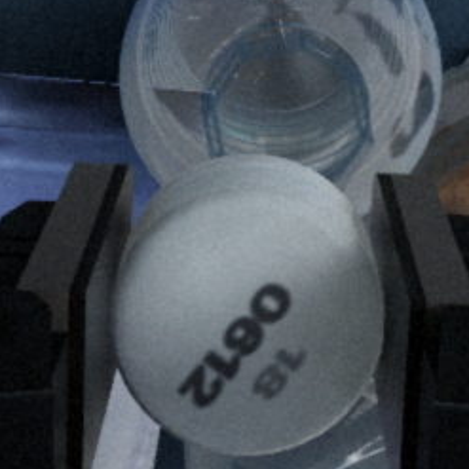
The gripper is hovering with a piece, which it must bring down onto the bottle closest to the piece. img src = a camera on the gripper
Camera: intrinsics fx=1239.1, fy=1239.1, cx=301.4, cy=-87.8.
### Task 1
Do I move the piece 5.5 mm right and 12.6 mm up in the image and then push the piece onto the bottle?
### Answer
Not yet. Swing the piece's back end 3° up in the image, pivoting on its leading end. Then make that move, and guide it straight on.
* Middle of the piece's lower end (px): [248, 272]
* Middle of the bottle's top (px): [287, 126]
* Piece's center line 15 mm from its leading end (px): [247, 323]
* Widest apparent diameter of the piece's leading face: 250 px
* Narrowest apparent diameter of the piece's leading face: 241 px
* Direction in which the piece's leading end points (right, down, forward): [-0.03, -0.08, 1.00]
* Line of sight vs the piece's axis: 21°
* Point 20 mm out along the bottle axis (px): [292, 158]
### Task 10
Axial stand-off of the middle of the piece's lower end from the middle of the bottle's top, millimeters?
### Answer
Unclear when looking along the axis: roughly 23 to 42 mm. A side view would help.
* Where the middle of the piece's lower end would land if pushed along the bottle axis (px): [249, 214]
